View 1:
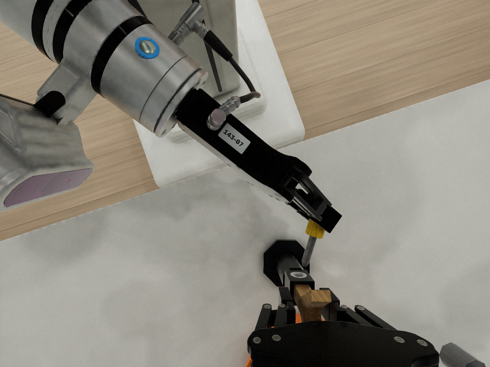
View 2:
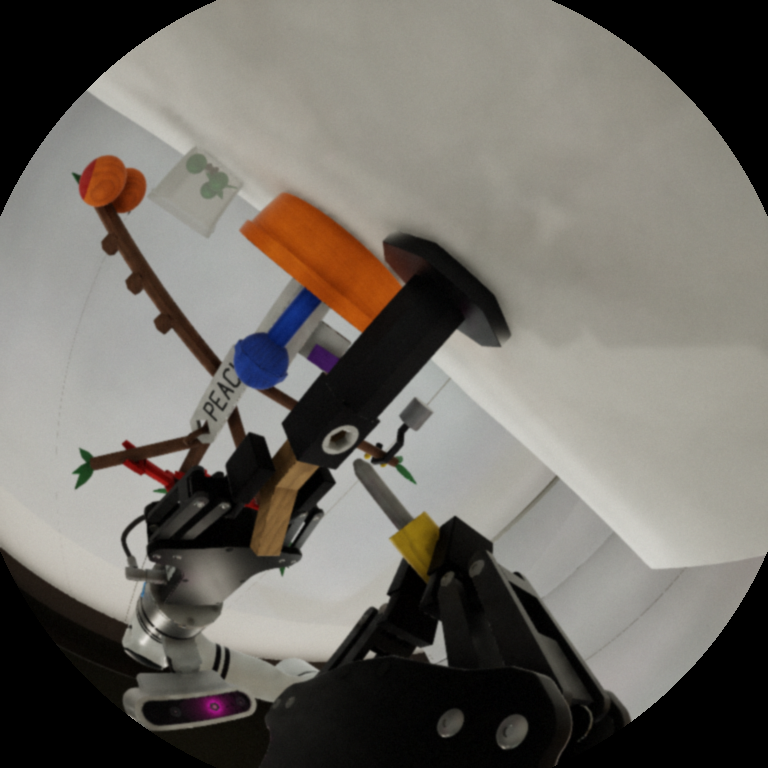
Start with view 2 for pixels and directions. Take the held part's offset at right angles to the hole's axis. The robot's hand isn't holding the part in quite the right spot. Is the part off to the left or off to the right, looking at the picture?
It's off to the right.
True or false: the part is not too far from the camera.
False
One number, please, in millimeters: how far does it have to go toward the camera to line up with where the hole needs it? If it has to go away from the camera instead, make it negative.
+4.4 mm
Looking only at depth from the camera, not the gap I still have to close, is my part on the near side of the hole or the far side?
It's on the far side.
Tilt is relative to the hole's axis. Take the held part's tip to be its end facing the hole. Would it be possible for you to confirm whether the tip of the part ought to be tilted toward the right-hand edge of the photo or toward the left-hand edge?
It ought to be tilted toward the right-hand edge.
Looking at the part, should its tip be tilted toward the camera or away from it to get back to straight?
away
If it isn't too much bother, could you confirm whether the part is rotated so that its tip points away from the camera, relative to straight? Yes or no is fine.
No
